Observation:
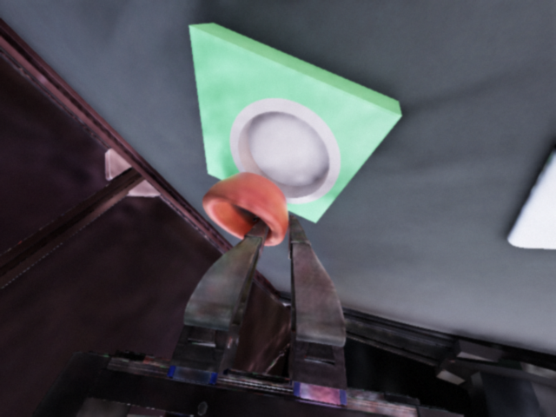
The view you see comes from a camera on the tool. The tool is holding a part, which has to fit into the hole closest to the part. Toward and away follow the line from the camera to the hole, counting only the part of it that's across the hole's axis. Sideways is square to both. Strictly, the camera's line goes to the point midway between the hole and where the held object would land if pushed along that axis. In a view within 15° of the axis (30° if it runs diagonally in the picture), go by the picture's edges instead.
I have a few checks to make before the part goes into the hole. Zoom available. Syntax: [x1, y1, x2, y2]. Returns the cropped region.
[130, 50, 360, 280]
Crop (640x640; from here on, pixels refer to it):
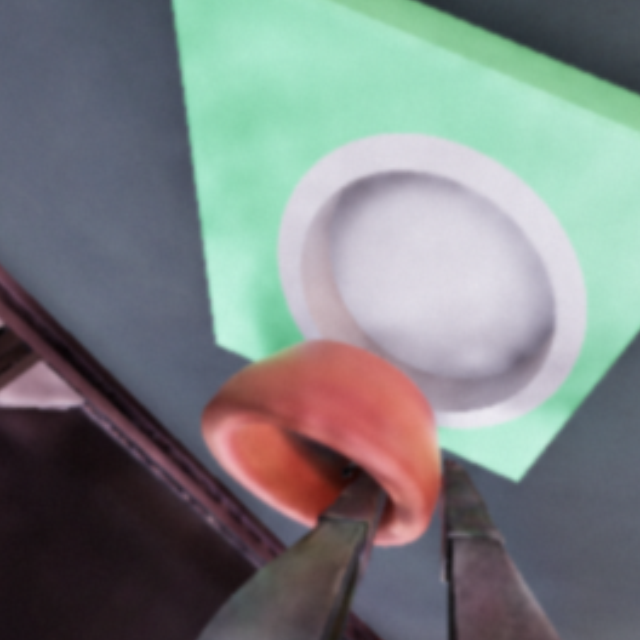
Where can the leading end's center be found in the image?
(357, 403)
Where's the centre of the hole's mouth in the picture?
(419, 314)
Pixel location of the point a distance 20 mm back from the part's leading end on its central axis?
(329, 452)
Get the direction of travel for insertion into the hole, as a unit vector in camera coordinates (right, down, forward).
[0.35, -0.71, 0.61]
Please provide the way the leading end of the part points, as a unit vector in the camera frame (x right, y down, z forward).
[0.35, -0.77, 0.53]
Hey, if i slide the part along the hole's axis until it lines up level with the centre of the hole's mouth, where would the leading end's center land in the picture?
(370, 383)
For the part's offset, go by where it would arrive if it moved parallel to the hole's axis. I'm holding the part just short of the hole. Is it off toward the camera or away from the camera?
It's off away from the camera.
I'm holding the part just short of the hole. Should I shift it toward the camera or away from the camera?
I should shift it toward the camera.
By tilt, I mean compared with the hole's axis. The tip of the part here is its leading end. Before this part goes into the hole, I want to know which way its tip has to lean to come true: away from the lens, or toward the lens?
Away from the lens
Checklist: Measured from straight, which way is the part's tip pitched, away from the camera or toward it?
The tip is pitched 5.2° toward the camera.
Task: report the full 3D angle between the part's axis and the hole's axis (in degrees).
5.7
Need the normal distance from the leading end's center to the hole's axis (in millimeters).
35
